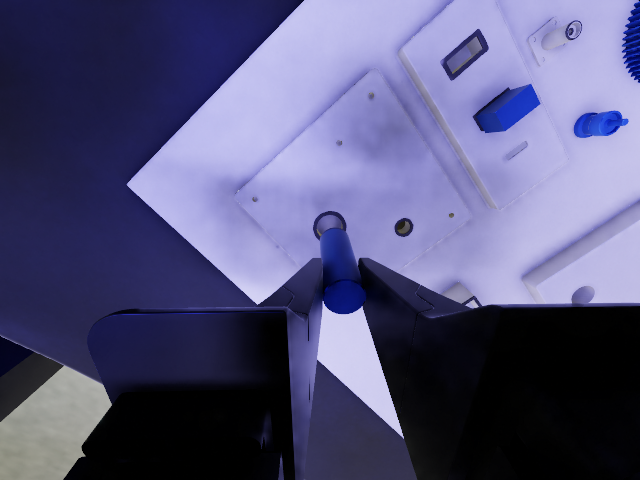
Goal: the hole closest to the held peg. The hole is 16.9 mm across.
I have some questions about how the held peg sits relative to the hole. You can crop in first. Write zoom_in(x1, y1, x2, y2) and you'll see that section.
zoom_in(270, 170, 400, 300)
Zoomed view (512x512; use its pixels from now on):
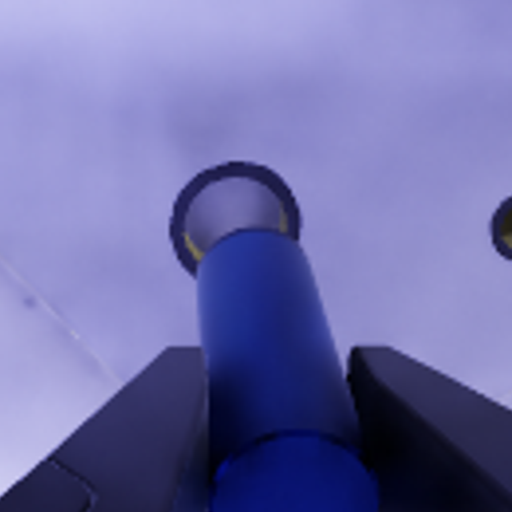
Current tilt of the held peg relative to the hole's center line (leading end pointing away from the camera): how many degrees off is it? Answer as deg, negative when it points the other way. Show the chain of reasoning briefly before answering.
If it were straight, the held peg would be seen about 20° from end-on
It's seen about 25° from end-on
Its rear end leans 25 - 20 = 5° further from the camera, so its leading end points nearer to the camera
Final answer: -5
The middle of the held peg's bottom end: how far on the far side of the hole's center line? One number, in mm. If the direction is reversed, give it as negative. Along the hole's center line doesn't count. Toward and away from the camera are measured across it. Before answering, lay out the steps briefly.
Leading end at (253, 279), hole at (235, 227)
Gap along the axis ≈ 30.4 mm
Pushed straight in, it lands at (236, 218)
Its miss has a component of 8.9 px nearer to the camera
Scale that way ≈ 5.78 px/mm
Offset = 8.9 / 5.78 = 1.5 mm
Final answer: -1.5
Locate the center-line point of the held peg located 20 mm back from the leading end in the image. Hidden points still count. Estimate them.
(266, 349)
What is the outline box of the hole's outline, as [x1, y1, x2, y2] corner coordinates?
[183, 177, 286, 276]
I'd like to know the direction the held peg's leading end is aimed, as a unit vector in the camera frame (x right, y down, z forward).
[-0.02, -0.42, 0.91]
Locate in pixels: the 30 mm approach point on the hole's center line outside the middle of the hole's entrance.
(252, 289)
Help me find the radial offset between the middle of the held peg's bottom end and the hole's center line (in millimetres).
1.6
